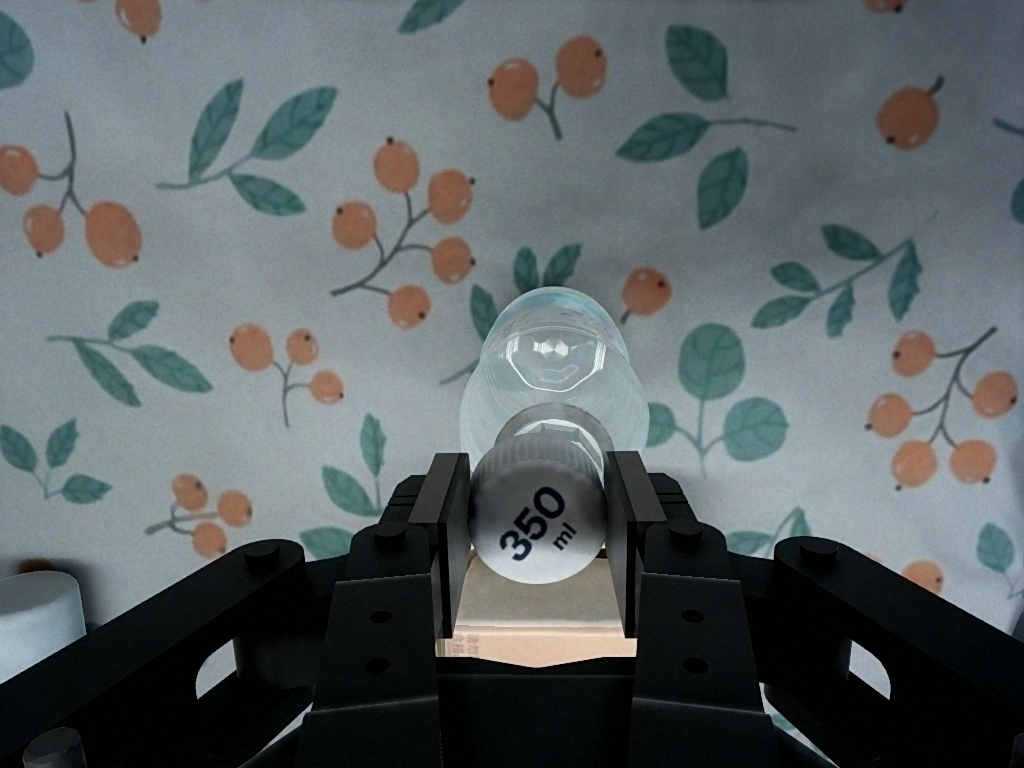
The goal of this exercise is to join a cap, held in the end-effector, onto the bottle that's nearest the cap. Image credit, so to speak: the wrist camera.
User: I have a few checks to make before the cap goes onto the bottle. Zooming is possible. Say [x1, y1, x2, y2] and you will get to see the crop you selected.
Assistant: [430, 350, 660, 580]
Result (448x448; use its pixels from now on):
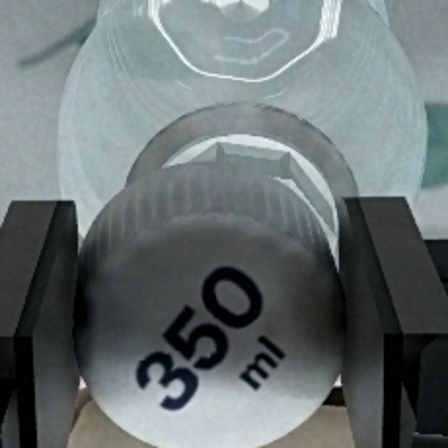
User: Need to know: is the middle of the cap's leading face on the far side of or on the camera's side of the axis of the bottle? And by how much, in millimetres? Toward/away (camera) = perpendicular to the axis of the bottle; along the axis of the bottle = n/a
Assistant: 3 mm to the camera's side
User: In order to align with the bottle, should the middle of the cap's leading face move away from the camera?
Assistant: Yes
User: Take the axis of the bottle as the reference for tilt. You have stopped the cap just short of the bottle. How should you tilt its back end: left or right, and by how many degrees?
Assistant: Left, 5°
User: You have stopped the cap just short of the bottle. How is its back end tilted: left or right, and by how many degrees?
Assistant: Right, 5°
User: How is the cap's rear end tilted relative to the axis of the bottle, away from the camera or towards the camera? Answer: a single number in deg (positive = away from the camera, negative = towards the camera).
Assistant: 4
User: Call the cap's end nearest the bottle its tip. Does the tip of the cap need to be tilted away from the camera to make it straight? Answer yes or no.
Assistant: yes
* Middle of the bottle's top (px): (240, 260)
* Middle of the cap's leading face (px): (204, 278)
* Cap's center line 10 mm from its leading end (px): (209, 321)
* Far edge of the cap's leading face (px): (200, 390)
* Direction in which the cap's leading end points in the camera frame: [-0.02, -0.32, 0.95]
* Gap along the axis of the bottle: 13 mm
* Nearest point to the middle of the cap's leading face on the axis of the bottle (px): (240, 303)
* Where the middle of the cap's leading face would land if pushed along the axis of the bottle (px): (207, 236)
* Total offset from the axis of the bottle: 5 mm
